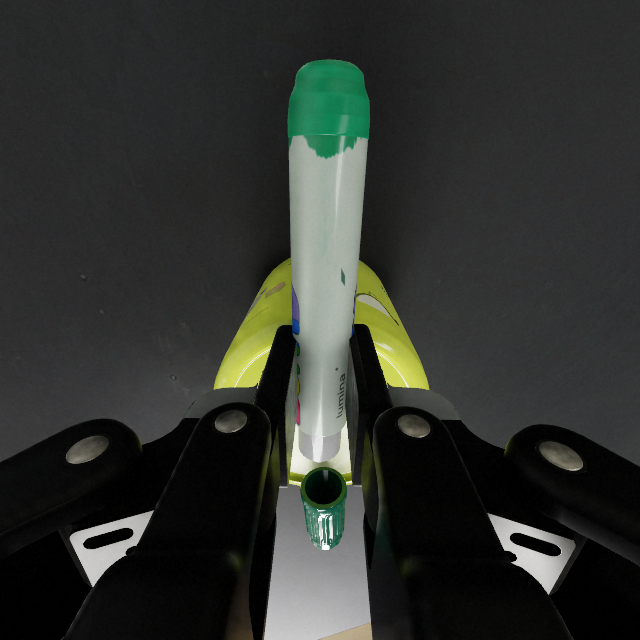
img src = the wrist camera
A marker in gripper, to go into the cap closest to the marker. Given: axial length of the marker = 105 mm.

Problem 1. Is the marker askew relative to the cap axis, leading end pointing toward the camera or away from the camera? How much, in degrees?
0°

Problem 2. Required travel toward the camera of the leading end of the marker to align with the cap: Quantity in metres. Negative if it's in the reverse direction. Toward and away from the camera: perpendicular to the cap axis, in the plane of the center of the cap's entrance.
-0.0097

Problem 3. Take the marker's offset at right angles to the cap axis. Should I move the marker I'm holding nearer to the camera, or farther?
I should move it farther.

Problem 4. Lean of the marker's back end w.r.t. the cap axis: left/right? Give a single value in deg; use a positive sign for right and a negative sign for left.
3

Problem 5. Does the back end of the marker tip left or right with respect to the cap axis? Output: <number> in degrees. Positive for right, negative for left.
3
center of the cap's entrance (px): [323, 486]
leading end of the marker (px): [318, 460]
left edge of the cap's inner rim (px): [304, 487]
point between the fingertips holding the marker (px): [322, 355]
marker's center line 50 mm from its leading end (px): [322, 326]
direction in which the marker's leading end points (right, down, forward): [-0.02, 0.90, 0.43]
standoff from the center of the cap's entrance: 0.0264 m
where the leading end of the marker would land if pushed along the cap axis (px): [321, 510]
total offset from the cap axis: 0.0097 m
